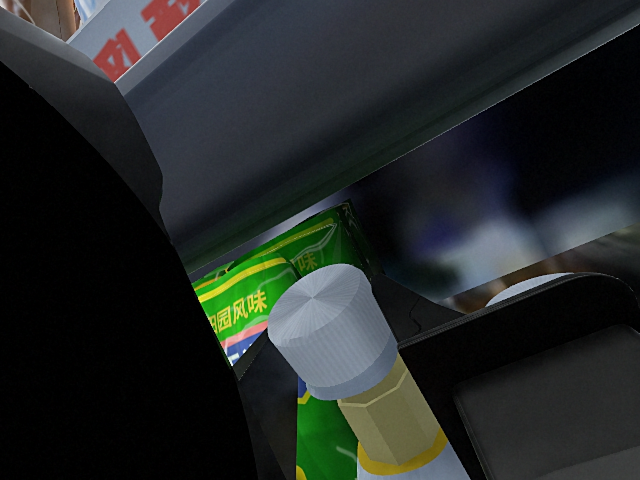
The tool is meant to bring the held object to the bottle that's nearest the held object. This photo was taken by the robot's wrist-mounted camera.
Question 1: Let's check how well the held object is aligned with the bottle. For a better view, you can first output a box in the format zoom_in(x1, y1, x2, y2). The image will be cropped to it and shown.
zoom_in(260, 220, 460, 420)
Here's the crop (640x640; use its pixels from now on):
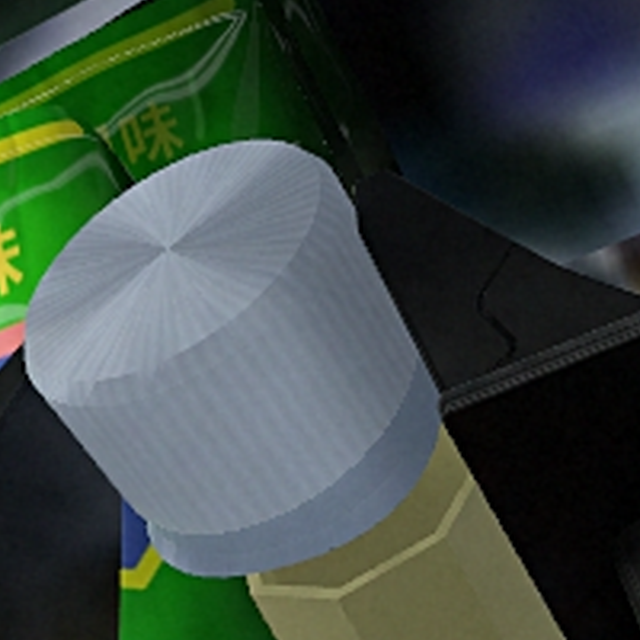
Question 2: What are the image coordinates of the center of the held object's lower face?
(288,424)
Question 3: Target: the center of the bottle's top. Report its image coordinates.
(357,498)
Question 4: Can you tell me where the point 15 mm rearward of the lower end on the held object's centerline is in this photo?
(222,328)
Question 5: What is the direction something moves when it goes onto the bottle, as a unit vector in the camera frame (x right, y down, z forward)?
[0.49, 0.87, 0.10]
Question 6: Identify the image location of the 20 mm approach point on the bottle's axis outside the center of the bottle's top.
(271,345)
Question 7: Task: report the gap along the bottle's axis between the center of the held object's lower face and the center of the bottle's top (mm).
11.2 mm
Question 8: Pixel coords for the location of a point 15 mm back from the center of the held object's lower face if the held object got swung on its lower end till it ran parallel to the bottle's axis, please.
(221,308)
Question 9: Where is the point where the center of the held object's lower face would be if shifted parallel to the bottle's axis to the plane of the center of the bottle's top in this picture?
(336,509)
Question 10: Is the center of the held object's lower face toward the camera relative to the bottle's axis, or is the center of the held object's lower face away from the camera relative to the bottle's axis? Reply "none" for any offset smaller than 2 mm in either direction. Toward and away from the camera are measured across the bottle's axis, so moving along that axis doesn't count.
none
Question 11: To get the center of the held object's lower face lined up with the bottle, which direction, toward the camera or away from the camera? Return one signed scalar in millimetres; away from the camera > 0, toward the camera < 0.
-0.4
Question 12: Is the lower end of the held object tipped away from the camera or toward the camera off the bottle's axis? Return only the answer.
away
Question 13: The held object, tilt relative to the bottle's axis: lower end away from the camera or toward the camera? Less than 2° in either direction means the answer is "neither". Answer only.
away
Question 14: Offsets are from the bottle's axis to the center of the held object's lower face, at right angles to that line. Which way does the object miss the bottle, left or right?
left
